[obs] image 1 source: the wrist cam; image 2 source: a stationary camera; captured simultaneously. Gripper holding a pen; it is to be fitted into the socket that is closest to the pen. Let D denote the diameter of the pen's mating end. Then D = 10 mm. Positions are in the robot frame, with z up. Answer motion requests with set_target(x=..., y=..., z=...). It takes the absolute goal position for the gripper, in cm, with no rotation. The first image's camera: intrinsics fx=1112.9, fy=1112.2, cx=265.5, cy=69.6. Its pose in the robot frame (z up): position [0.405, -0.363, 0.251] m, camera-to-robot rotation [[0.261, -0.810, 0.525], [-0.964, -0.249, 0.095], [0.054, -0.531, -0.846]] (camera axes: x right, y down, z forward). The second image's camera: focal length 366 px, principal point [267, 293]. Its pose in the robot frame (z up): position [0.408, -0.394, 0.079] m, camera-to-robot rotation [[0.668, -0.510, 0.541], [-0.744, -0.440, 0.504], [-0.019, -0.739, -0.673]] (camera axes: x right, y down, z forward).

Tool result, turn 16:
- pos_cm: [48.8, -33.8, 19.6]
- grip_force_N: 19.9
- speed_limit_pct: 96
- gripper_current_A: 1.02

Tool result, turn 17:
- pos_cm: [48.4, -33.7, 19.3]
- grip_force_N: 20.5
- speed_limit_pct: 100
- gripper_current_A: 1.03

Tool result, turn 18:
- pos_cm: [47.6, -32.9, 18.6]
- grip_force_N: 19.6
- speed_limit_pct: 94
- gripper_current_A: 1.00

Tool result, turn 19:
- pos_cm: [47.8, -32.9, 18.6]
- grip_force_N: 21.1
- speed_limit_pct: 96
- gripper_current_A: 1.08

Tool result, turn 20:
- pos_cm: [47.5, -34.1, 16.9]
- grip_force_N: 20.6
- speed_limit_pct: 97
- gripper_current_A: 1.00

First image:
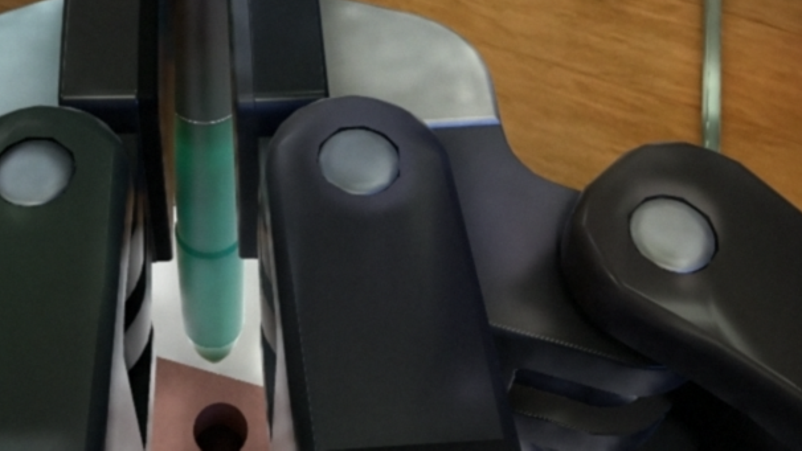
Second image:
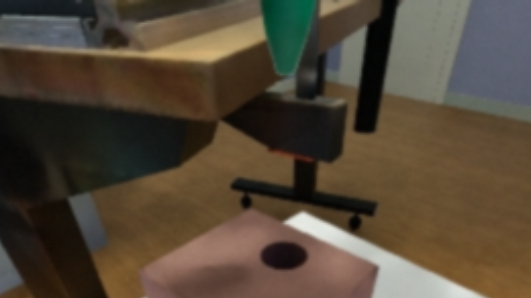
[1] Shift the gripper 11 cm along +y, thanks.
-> set_target(x=47.5, y=-23.1, z=16.9)
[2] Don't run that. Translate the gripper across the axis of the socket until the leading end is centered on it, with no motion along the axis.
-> set_target(x=47.2, y=-34.4, z=16.9)
